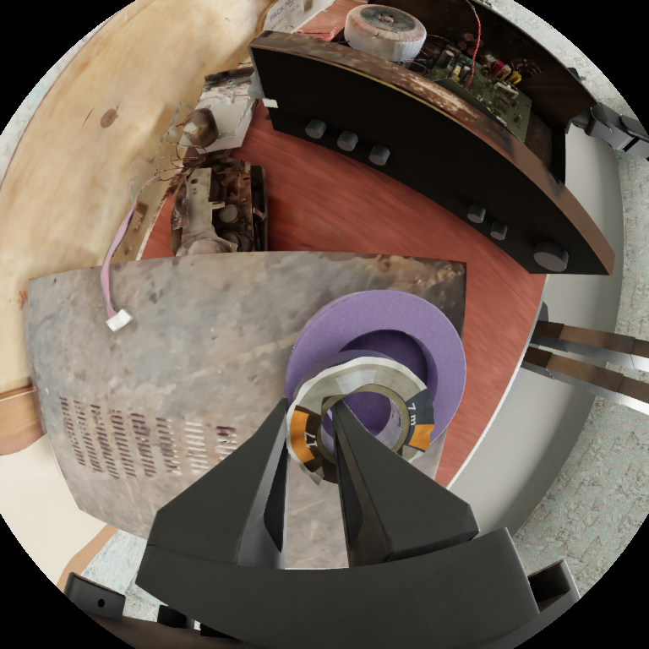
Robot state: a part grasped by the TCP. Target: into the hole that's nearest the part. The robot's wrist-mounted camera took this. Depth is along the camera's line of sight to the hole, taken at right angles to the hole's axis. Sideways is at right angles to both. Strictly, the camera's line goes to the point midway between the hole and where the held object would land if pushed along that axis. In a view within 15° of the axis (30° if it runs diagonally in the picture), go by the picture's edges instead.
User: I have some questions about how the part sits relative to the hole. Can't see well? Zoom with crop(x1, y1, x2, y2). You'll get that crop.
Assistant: crop(170, 240, 460, 530)
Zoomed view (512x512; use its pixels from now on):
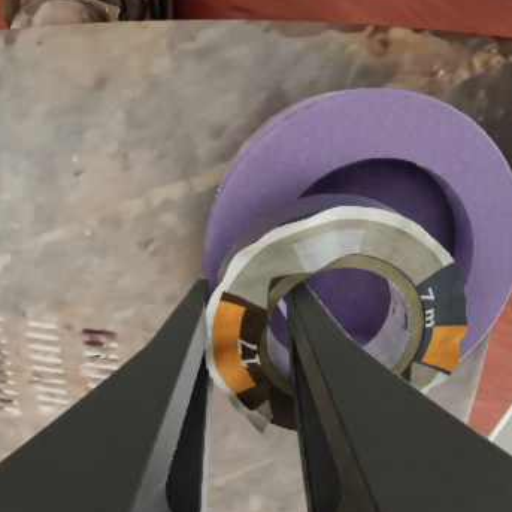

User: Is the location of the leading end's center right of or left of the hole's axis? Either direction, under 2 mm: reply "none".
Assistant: left

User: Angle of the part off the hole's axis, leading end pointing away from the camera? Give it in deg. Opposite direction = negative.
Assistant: 1

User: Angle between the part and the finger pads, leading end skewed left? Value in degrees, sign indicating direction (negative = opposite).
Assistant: -1
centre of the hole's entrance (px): [377, 264]
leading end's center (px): [328, 305]
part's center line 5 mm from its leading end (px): [332, 312]
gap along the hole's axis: 12.6 mm
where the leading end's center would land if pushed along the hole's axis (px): [321, 286]
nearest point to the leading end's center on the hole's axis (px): [390, 280]
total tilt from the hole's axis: 1 degree
